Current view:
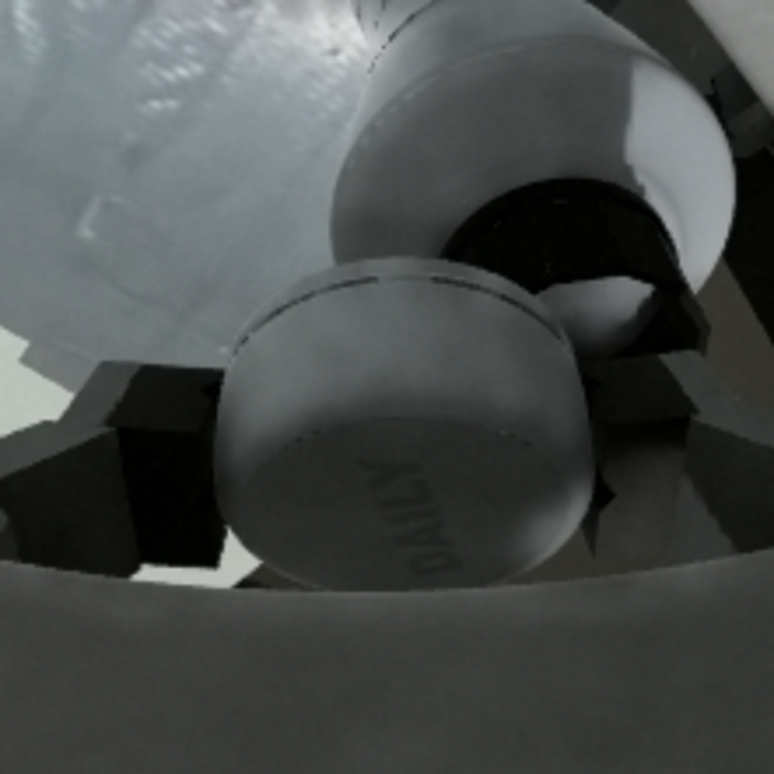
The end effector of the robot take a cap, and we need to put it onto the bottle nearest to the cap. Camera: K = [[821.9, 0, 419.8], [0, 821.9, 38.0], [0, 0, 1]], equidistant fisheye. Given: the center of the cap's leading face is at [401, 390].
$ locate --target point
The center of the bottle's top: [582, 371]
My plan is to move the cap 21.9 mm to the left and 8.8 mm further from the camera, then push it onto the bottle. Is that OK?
Not yet. That move goes the wrong way. Shift the cap 21.9 mm to the right and 8.8 mm further from the camera. Then guide it straight on.
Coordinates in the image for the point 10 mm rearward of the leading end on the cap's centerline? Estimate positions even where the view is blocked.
[403, 456]
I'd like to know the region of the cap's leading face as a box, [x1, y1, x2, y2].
[226, 254, 574, 492]
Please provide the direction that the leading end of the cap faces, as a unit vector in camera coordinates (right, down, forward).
[-0.04, -0.37, 0.93]
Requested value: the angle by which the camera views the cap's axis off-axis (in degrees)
46
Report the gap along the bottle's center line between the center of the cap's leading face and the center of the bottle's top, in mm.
5.9
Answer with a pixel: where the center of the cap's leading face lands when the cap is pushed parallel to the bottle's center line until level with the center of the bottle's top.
[399, 356]
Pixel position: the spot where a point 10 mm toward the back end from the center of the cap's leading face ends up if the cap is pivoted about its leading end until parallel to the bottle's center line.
[405, 456]
